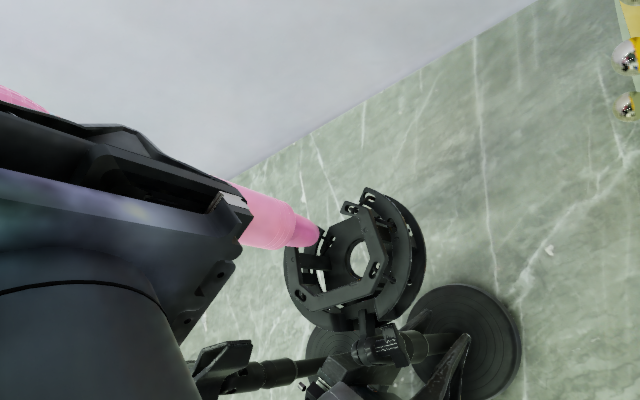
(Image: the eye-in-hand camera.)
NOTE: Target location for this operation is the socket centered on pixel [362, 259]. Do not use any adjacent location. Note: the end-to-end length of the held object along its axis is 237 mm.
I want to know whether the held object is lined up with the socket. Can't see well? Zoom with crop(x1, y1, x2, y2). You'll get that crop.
crop(190, 150, 380, 340)
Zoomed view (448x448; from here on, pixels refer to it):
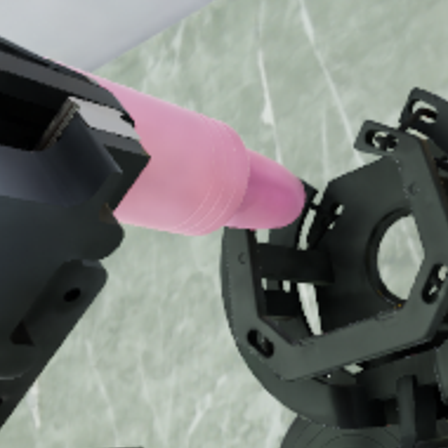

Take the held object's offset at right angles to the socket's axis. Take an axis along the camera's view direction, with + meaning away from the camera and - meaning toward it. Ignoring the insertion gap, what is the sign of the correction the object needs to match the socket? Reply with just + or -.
-

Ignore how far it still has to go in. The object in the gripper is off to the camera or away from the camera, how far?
Away from the camera, 17.9 mm.

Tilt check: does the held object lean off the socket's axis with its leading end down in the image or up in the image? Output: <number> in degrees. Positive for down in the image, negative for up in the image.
+1

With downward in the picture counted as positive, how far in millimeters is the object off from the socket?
-8.5 mm

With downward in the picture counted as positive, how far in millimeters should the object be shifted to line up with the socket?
+8.5 mm

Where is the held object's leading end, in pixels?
(284, 200)

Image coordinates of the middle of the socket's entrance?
(405, 257)

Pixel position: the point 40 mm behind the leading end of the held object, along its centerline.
(193, 175)

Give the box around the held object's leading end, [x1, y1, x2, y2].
[262, 173, 307, 227]

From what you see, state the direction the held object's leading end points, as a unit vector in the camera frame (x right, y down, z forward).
[0.59, 0.23, 0.77]

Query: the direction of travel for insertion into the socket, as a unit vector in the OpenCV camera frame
[0.59, 0.22, 0.78]

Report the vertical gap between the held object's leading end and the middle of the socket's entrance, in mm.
45.4 mm

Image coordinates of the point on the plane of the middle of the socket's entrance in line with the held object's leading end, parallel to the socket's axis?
(366, 221)
